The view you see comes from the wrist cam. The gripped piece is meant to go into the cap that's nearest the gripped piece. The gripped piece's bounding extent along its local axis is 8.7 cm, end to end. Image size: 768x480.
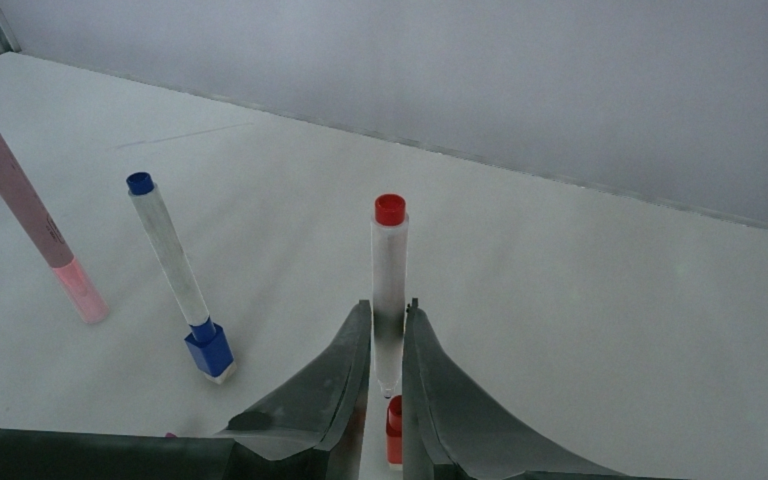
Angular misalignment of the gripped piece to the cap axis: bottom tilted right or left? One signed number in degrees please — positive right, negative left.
-1
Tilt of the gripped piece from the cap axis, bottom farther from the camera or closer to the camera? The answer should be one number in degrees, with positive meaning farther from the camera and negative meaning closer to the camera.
0
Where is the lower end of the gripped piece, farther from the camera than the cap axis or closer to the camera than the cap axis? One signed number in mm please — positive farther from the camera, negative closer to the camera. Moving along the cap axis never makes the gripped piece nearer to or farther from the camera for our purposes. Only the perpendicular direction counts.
2
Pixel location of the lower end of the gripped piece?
[387, 396]
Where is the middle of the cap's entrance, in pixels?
[401, 405]
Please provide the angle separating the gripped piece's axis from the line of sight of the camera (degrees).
31
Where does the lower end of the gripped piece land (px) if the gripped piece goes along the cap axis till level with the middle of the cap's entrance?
[388, 400]
